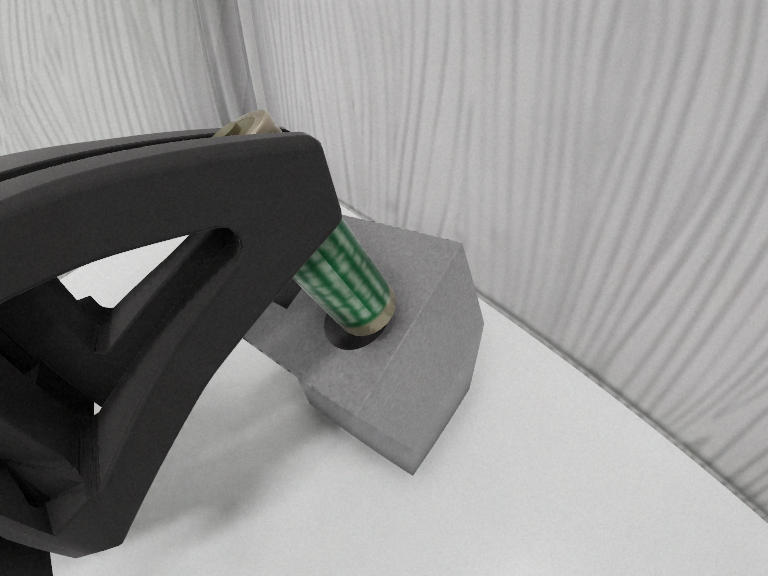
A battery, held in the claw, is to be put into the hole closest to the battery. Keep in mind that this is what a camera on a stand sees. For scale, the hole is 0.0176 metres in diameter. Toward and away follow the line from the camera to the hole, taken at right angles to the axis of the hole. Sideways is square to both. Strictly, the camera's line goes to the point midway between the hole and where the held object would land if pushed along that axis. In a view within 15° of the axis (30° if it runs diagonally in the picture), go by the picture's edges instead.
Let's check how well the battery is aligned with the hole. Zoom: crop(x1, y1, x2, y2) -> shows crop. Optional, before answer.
crop(290, 170, 500, 380)
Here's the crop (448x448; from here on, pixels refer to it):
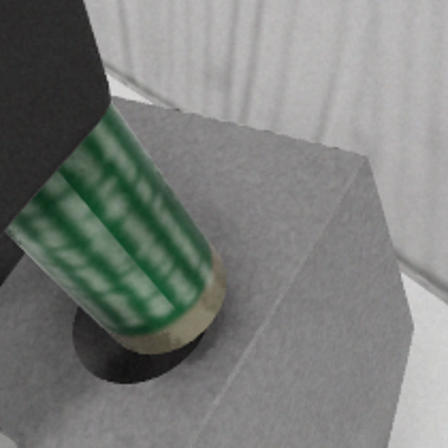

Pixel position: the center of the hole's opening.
[140, 313]

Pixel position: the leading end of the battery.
[167, 298]

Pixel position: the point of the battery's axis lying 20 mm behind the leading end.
[72, 186]

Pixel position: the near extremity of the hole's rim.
[179, 364]

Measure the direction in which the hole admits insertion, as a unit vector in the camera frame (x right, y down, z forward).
[0.35, 0.55, 0.76]

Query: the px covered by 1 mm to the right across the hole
8.7

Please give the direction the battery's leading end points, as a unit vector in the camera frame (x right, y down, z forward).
[0.39, 0.53, 0.75]

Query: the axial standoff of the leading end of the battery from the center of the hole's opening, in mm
4.7 mm

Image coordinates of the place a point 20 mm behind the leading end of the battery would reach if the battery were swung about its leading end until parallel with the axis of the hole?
[81, 182]

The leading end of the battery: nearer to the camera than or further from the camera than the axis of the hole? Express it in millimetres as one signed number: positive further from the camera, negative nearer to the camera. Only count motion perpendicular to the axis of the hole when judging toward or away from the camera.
-4.6

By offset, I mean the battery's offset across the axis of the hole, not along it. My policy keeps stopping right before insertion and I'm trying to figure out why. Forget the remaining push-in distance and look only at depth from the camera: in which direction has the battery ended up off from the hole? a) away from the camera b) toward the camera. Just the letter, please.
b

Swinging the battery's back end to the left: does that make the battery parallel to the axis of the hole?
No

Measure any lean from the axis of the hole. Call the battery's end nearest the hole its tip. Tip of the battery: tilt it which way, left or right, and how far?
2° to the left

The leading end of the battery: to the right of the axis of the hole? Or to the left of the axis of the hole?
Right

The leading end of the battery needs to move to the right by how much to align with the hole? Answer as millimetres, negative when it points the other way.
-3.4
